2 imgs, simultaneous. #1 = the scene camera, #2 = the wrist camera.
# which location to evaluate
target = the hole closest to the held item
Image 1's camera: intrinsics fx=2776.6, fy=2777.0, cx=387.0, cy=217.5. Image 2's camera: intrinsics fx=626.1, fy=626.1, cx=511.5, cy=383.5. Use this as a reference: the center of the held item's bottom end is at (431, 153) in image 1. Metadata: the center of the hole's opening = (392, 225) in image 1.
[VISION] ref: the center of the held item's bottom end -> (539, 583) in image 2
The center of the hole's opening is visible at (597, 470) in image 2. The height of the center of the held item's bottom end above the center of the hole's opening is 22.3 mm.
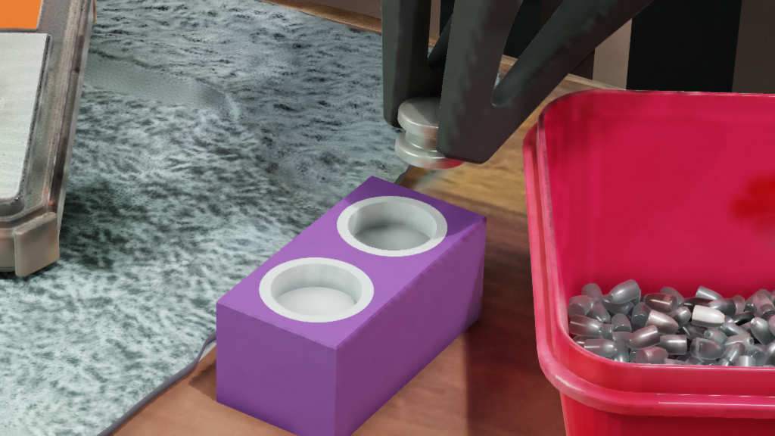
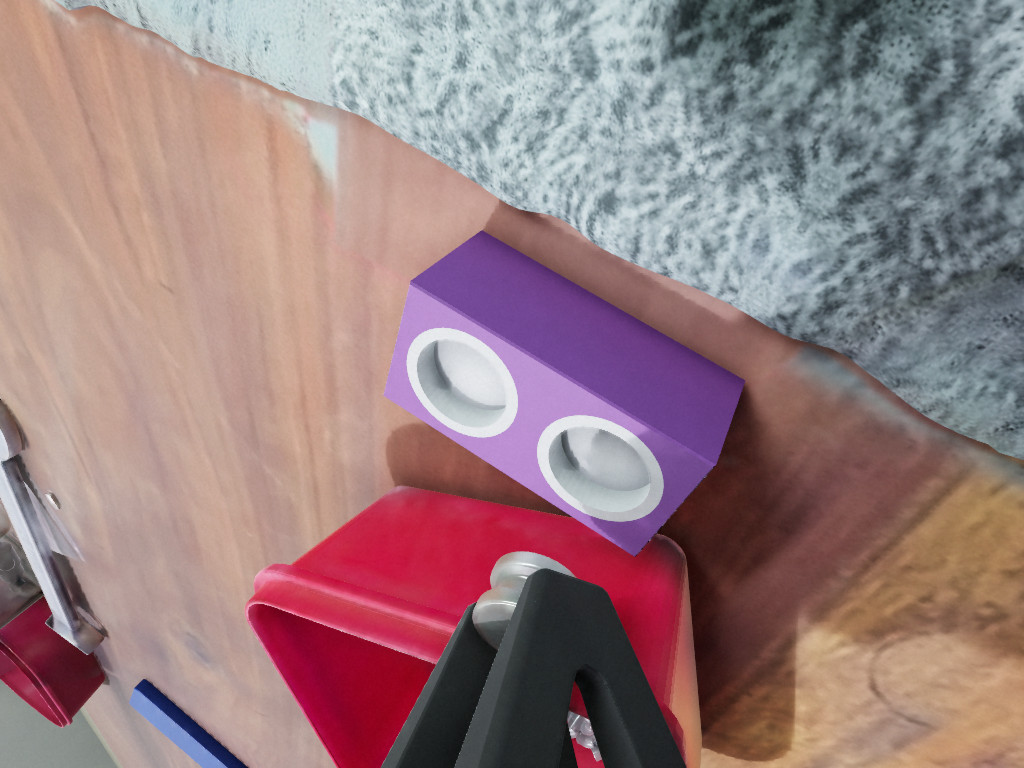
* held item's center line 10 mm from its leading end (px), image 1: (435, 113)
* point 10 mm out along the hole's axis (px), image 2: (578, 505)
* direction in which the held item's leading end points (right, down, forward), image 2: [0.36, -0.57, 0.74]
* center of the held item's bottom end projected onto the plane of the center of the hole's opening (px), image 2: (585, 500)
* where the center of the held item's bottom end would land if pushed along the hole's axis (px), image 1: (428, 235)

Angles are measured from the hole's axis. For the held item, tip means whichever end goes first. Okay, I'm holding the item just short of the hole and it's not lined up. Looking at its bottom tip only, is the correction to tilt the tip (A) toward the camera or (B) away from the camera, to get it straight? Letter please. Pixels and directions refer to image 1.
B

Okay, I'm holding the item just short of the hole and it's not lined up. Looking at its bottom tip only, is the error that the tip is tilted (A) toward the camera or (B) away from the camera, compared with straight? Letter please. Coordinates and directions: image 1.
A

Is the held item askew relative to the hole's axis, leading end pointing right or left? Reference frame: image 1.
left

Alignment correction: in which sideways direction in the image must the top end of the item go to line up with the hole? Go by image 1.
Left
